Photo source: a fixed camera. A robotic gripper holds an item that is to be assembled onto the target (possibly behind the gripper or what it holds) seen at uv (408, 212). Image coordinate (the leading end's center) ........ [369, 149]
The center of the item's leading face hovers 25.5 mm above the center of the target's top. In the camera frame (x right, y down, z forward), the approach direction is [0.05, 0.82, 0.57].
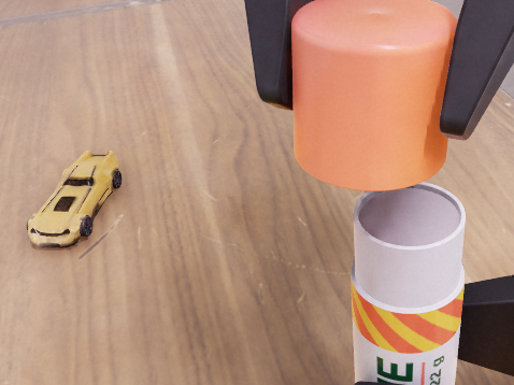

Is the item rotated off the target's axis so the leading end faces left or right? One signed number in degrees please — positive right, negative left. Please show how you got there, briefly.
Leading end at [369, 149]
20 mm back along its center line: [374, 44]
If it were straight, that would be at [367, 45]
The difference has a component of 6.3 px right
At about 6.13 px/mm, that's 6.3 / 6.13 = 1.0 mm
Its tail end leans asin(1.0 / 20) = 3° that way, so its leading end points left
So: -3
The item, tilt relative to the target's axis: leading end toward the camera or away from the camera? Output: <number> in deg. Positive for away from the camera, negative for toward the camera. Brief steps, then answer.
If it were straight, the item would be seen about 58° from end-on
It's seen about 60° from end-on
Its tail end leans 60 - 58 = 2° away from the camera, so its leading end points toward the camera
So: -2
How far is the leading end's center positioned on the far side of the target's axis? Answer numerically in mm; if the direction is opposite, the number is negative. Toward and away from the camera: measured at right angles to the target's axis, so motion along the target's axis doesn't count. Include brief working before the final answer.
Leading end at [369, 149], target at [408, 212]
Gap along the axis ≈ 25.5 mm
Pushed straight on, it lands at [371, 255]
Its miss has a component of 44.2 px toward the camera
Scale that way ≈ 3.01 px/mm
Offset = 44.2 / 3.01 = 14.7 mm
So: -14.7
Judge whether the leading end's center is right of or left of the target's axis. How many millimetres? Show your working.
Leading end at [369, 149], target at [408, 212]
Gap along the axis ≈ 25.5 mm
Pushed straight on, it lands at [371, 255]
Its miss has a component of 36.9 px left
Scale that way ≈ 4.74 px/mm
Offset = 36.9 / 4.74 = 7.8 mm
So: left, 7.8 mm
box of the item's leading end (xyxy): [294, 115, 445, 191]
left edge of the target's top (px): [352, 211]
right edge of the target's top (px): [466, 212]
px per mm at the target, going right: 4.6
